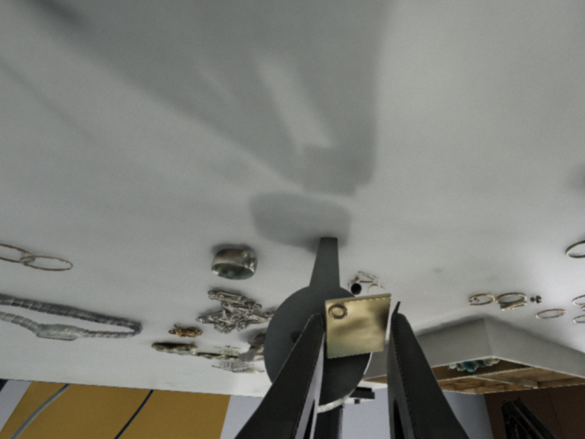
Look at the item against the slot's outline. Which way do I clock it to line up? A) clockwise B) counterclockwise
A

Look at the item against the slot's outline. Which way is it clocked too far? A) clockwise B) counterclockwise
B

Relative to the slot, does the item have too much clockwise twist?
No.

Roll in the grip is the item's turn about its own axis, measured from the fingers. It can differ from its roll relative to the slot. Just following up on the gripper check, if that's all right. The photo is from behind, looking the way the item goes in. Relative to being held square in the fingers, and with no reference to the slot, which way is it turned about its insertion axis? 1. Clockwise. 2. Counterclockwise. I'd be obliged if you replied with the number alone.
2

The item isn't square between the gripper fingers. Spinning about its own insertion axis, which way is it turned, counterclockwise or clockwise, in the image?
counterclockwise

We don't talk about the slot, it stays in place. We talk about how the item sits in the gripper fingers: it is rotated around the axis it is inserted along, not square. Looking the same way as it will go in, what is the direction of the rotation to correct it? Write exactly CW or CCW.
CW

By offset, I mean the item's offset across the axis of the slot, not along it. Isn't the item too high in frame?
No

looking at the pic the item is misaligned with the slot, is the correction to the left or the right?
to the left

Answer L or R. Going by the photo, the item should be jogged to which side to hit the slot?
L

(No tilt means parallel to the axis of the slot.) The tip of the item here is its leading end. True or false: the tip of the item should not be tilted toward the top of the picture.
False

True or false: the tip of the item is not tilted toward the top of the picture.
True

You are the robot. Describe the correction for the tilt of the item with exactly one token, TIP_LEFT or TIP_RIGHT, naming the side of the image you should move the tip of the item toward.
TIP_LEFT

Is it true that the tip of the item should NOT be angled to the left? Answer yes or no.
no
